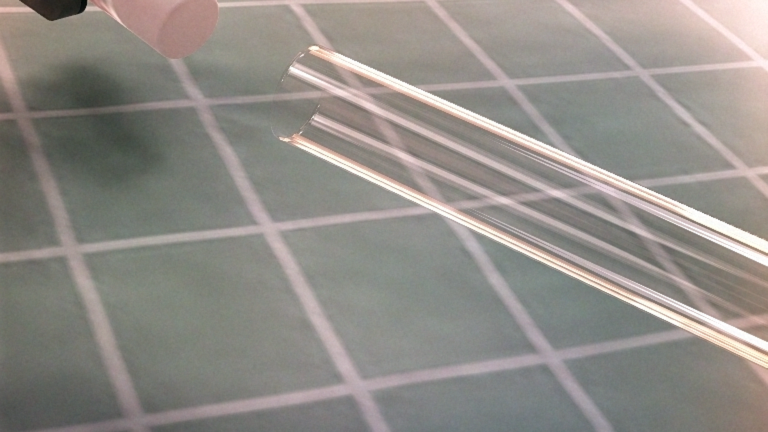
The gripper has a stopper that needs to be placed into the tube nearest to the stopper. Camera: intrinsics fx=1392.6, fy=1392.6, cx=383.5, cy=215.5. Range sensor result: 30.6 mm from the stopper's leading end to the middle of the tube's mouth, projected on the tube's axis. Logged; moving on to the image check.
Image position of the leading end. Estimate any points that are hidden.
(190, 27)
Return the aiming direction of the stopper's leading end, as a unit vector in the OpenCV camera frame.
[0.68, 0.59, -0.43]
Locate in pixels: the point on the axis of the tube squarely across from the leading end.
(174, 35)
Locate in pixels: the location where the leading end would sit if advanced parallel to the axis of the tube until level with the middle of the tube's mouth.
(314, 83)
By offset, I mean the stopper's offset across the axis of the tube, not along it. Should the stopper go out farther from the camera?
No
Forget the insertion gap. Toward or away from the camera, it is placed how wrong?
Too far away from the camera
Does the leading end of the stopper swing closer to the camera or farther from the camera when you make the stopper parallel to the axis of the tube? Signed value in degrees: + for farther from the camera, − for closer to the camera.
5.8
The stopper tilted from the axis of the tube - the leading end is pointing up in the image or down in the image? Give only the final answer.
Down
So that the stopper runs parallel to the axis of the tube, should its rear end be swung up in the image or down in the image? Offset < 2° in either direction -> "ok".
Down
